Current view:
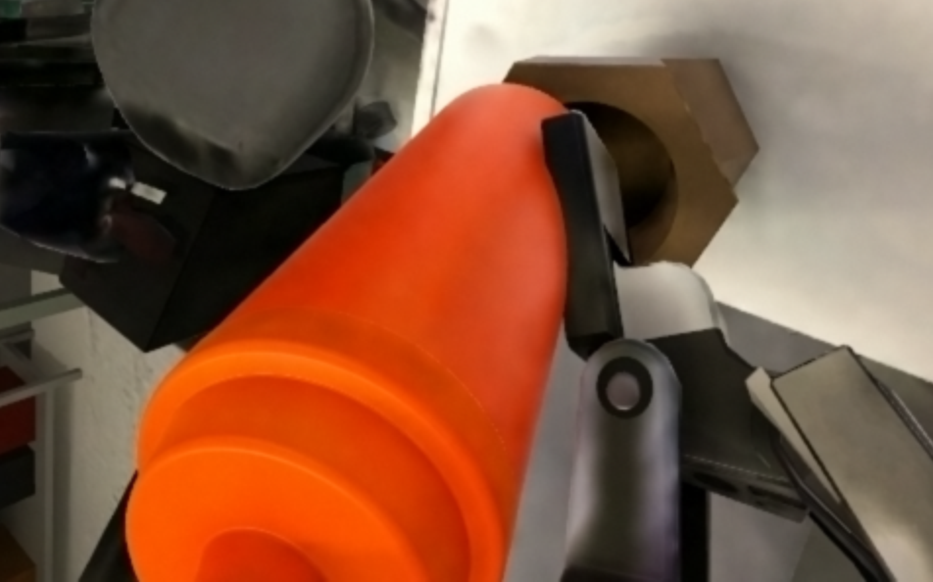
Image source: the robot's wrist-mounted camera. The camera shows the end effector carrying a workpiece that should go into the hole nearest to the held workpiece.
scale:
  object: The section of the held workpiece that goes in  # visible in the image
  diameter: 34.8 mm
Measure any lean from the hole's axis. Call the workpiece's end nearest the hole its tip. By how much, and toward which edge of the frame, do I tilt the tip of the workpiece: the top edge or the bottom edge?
10° toward the bottom edge

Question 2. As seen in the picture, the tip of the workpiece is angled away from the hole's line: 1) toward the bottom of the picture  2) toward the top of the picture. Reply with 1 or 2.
2

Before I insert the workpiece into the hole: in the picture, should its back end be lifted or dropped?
Lifted

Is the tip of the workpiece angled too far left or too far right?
Too far right

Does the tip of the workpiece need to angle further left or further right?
Further left

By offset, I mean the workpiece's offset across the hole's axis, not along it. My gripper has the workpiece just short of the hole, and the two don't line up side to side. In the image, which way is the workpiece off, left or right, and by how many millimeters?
Left, 15.1 mm

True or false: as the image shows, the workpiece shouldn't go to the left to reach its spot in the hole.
True

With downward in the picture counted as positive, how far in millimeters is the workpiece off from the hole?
-5.8 mm

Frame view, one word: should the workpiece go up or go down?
down
